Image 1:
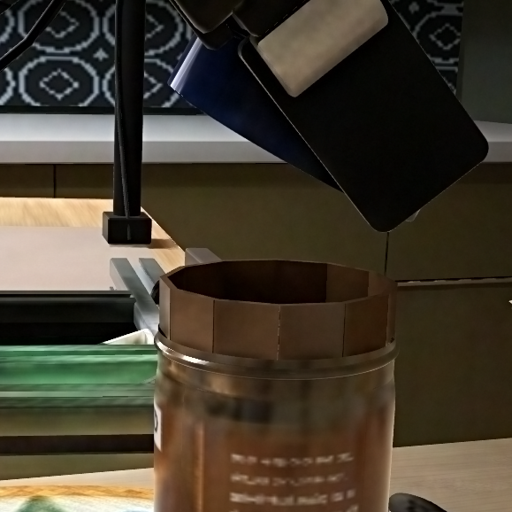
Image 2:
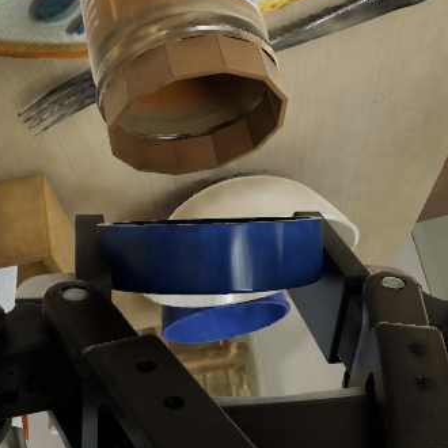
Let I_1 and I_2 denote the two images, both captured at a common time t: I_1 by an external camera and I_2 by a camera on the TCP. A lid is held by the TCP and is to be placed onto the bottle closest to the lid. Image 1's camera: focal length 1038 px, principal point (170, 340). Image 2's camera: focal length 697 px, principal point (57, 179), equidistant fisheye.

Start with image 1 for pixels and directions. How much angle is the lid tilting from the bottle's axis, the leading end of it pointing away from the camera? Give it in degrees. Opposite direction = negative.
1

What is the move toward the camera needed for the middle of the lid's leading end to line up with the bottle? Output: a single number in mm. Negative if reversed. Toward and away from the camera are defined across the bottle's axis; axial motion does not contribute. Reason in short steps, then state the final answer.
Image 1: leading end at (290, 151), bottle at (278, 278)
Image 2: leading end at (209, 220), bottle at (199, 128)
Let g be the gap along the axis, d the offset away from image 1's camera, and s the offset to the right in image 1
s ≈ 1.1 mm
In image 1 it looks 23.1 mm out along the axis: 0.98 g + 0.19 d = 23.1
In image 2 it looks -2.5 mm across the axis (right is positive): 0.91 d - 0.42 s = -2.5
Solving: g = 24.0 mm, d = -2.2 mm
So: -2.2

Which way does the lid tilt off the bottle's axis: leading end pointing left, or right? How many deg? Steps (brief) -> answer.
Leading end at (290, 151)
10 mm back along its center line: (318, 101)
If it were straight, that would be at (293, 94)
The difference has a component of 25.6 px right
At about 5.63 px/mm, that's 25.6 / 5.63 = 4.5 mm
Its rear end leans asin(4.5 / 10) = 27° that way, so its leading end points left
So: Left, 27°

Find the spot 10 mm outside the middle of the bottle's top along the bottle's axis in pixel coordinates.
(280, 225)

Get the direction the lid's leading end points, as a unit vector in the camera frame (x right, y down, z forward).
[-0.47, 0.84, 0.28]

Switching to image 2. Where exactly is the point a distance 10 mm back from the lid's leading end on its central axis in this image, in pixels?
(210, 265)

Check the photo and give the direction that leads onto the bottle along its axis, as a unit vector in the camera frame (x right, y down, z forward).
[-0.10, -0.87, 0.48]

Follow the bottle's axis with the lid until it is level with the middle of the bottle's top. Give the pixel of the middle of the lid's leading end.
(189, 131)

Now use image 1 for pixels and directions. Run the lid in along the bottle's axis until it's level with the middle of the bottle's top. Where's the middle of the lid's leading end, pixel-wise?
(283, 280)
